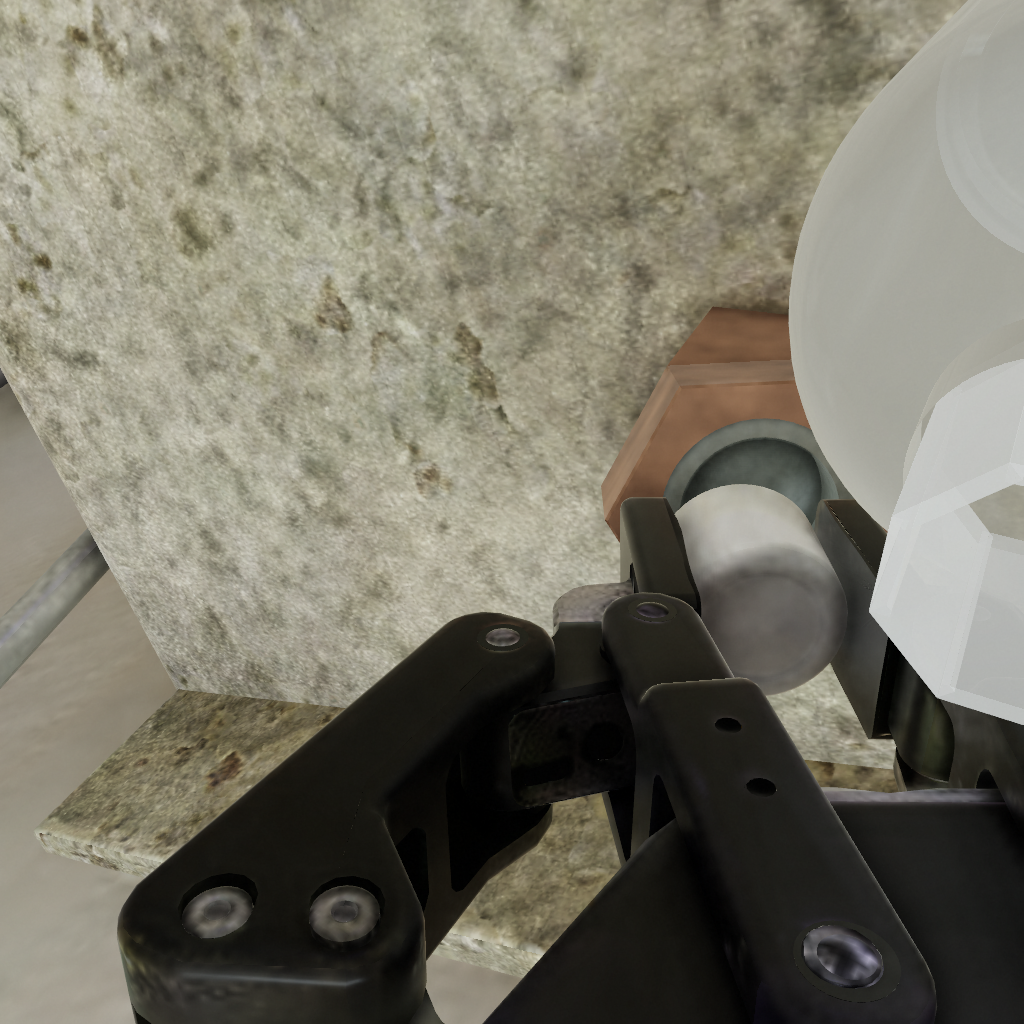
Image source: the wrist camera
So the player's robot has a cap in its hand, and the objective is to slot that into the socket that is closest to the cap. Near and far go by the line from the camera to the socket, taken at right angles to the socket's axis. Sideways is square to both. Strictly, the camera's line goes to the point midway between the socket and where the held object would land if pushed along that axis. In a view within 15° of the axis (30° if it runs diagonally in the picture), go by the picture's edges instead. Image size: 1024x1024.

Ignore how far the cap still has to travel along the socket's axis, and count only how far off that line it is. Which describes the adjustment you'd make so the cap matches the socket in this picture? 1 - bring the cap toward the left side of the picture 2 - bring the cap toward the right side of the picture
2
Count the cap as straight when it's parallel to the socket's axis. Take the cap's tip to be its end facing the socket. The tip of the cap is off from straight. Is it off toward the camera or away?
toward
